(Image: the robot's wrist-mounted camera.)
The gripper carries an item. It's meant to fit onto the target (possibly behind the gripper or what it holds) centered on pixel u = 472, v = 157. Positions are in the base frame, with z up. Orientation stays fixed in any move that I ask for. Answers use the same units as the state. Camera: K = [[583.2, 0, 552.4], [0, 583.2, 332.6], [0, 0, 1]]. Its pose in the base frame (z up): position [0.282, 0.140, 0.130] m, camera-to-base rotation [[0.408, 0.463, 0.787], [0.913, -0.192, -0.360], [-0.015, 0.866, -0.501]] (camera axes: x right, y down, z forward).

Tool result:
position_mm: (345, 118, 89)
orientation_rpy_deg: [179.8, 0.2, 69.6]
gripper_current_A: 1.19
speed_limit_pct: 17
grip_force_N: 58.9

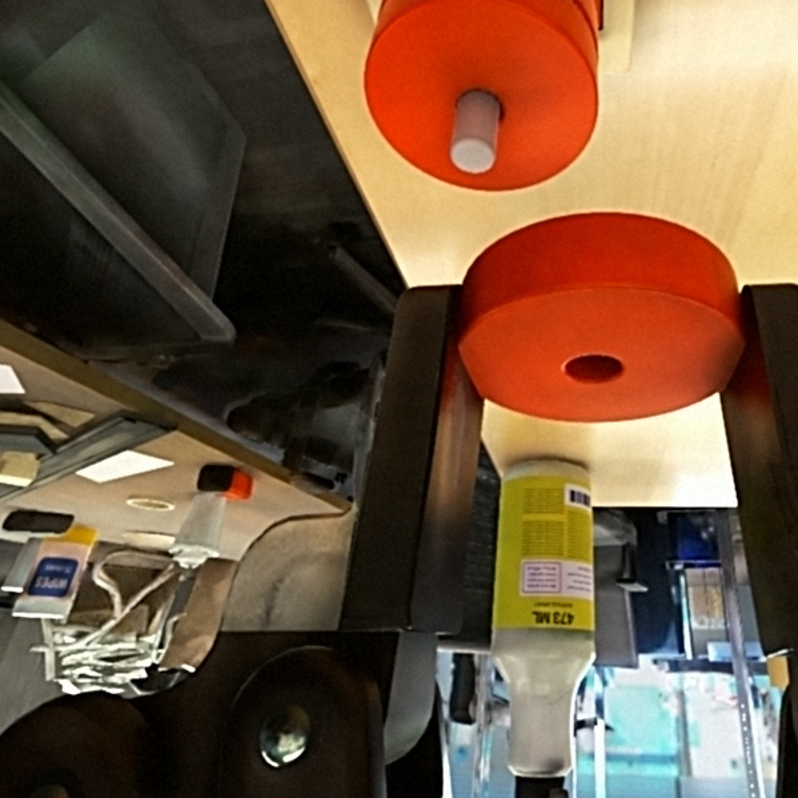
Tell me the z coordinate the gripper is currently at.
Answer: 89
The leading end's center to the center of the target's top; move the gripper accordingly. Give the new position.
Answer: (334, 103, 66)
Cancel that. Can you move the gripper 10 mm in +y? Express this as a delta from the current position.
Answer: (0, 10, 0)
